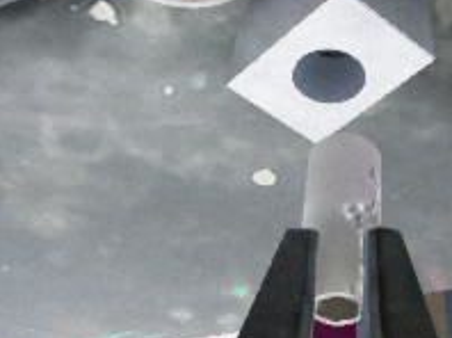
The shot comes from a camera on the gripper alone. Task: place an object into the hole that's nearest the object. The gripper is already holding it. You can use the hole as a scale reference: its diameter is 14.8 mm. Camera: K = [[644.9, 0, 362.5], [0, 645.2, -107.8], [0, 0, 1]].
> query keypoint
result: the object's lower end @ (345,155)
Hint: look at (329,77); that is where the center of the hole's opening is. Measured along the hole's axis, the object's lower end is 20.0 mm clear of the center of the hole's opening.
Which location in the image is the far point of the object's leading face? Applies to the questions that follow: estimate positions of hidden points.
(343,178)
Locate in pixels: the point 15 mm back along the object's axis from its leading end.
(340,239)
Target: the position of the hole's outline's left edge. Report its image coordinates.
(291,75)
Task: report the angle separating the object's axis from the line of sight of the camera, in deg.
51
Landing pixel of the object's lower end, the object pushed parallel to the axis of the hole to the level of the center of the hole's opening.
(348,70)
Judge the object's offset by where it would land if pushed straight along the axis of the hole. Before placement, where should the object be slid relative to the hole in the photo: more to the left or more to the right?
It should be slid more to the left.
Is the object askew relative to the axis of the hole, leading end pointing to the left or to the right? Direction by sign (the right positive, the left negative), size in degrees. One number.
+1
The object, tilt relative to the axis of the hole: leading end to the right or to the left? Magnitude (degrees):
1° right
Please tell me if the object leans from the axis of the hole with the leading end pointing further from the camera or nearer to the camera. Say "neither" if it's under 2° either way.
neither
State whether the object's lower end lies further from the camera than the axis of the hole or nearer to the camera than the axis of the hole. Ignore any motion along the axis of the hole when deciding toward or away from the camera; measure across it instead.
Nearer
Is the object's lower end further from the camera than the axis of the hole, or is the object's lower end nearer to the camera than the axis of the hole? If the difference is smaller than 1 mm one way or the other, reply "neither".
Nearer
